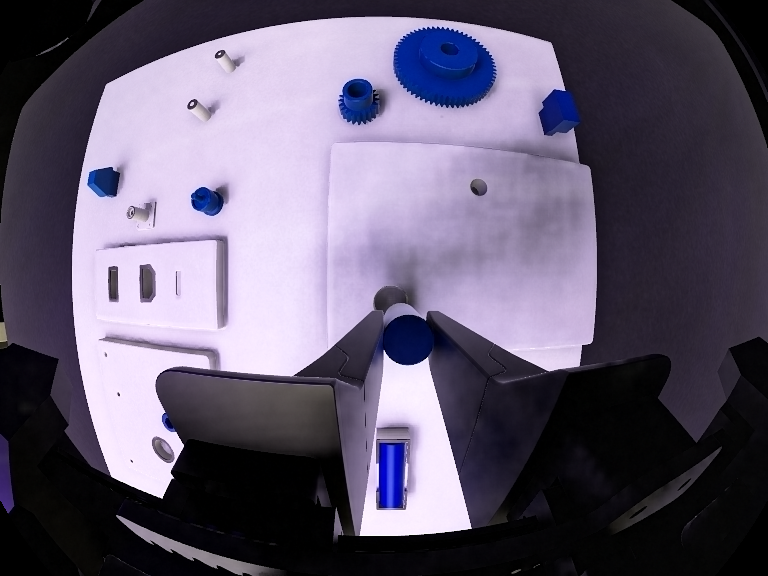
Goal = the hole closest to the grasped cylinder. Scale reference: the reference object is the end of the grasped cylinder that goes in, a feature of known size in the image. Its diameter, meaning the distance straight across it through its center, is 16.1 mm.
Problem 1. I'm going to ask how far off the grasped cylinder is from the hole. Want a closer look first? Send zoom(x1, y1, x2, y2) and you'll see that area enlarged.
zoom(330, 270, 450, 390)
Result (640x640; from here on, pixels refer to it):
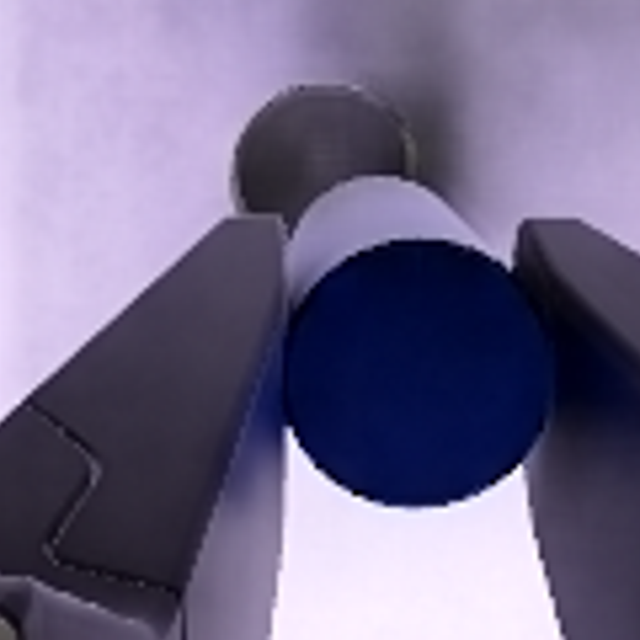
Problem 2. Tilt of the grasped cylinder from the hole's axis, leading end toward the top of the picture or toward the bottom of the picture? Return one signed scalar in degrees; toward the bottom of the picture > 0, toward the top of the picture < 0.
+1
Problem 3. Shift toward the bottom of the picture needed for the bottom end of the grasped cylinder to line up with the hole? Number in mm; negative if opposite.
-8
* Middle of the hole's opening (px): (325, 178)
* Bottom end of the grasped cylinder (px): (378, 267)
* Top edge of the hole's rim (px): (325, 83)
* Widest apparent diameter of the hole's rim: 189 px
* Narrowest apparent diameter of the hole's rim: 184 px
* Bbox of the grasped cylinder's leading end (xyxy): [286, 176, 469, 356]
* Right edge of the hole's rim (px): (420, 178)
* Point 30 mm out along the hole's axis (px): (337, 218)
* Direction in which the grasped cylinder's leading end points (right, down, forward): [0.01, -0.02, 1.00]
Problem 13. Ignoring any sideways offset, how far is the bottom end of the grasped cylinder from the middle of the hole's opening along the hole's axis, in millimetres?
Hard to tell from nearly end-on: about 0 to 13 mm. A side view would settle it.
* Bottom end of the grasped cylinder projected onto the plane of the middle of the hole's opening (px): (375, 261)
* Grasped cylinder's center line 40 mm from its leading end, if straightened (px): (417, 361)
